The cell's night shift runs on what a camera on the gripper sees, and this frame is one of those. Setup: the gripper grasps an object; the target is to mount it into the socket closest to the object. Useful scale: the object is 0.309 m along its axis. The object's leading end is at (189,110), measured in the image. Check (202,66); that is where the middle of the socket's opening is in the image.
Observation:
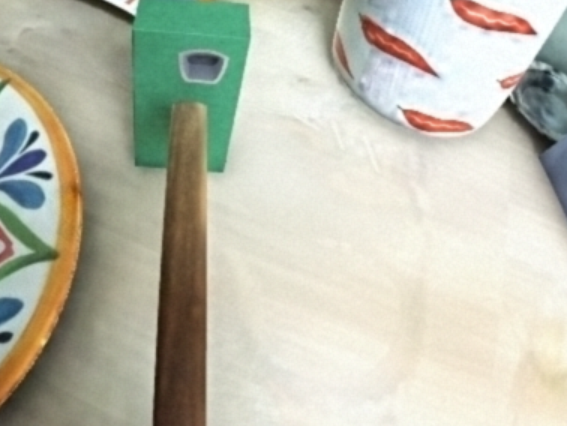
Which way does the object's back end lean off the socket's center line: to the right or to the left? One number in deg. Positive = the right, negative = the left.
1
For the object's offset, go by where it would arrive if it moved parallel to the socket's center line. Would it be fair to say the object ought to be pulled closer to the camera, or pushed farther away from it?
pulled
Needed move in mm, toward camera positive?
7.4 mm
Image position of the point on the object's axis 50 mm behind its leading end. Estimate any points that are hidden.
(184,212)
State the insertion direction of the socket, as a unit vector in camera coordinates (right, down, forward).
[0.00, -0.82, 0.58]
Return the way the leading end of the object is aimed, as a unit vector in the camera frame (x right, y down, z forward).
[-0.01, -0.82, 0.57]
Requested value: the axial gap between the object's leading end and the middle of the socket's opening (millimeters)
20.0 mm
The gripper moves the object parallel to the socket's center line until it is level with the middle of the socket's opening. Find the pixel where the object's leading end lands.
(191,78)
